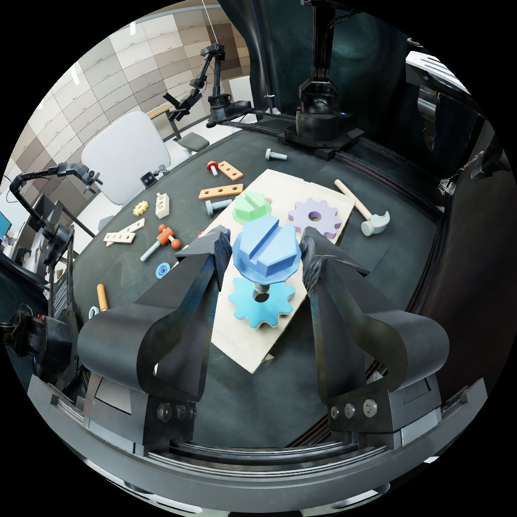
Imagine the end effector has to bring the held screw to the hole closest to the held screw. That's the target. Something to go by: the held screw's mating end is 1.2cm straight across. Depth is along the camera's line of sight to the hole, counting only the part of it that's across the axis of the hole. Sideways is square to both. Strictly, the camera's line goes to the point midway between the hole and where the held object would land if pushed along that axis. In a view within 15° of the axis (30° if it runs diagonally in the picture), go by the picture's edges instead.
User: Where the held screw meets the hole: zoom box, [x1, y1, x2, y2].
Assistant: [220, 240, 320, 340]
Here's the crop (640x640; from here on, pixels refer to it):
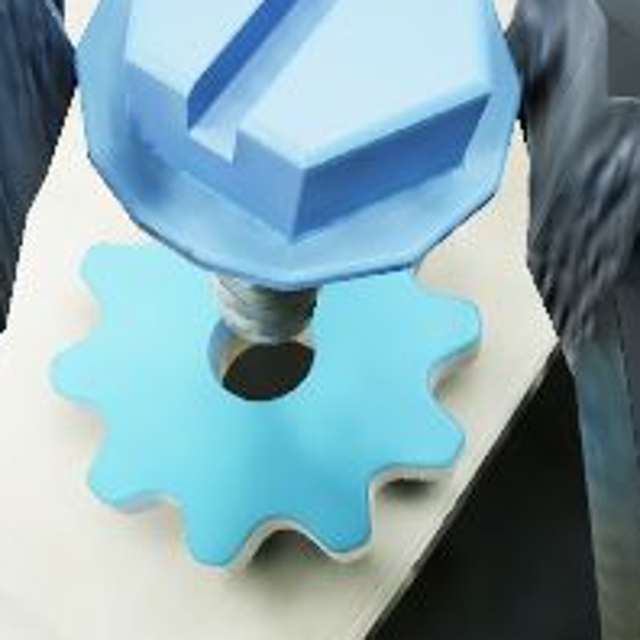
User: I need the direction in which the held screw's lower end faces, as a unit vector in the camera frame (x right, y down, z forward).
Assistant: [-0.05, 0.49, 0.87]
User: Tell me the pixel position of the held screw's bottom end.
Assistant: (267, 300)
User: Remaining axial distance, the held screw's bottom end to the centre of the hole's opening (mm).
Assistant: 14.3 mm
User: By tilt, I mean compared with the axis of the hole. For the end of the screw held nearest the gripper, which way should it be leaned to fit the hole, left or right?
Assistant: left
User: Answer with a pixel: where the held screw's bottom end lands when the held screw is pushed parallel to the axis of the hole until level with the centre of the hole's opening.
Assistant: (283, 340)
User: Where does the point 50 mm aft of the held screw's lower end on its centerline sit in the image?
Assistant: (309, 60)
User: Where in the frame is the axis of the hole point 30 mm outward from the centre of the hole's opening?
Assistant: (218, 256)
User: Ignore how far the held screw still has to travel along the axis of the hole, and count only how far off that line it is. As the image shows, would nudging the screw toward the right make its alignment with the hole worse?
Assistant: Yes
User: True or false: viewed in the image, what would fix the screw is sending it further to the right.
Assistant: False
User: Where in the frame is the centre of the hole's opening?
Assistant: (261, 349)
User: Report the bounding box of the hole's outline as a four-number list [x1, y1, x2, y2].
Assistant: [207, 298, 315, 401]
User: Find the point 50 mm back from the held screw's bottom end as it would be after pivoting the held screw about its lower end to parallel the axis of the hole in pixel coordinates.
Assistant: (173, 65)
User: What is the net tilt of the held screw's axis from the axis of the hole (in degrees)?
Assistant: 11°
